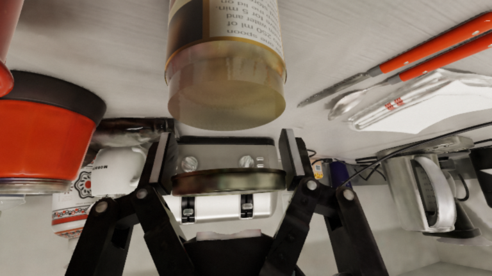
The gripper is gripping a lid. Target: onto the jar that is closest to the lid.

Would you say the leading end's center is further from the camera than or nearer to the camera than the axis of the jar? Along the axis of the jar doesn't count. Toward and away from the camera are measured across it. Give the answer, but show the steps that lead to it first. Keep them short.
Leading end at (229, 176), jar at (228, 112)
Gap along the axis ≈ 34.0 mm
Pushed straight on, it lands at (228, 129)
Its miss has a component of 16.6 px further from the camera
Scale that way ≈ 0.57 px/mm
Offset = 16.6 / 0.57 = 29.1 mm
Answer: Further
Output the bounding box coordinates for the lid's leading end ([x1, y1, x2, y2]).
[170, 167, 285, 181]
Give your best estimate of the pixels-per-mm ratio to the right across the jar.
1.7
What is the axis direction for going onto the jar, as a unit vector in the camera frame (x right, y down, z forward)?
[-0.06, -0.95, 0.30]
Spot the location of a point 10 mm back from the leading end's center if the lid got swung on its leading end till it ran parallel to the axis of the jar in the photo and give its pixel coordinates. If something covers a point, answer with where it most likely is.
(230, 191)
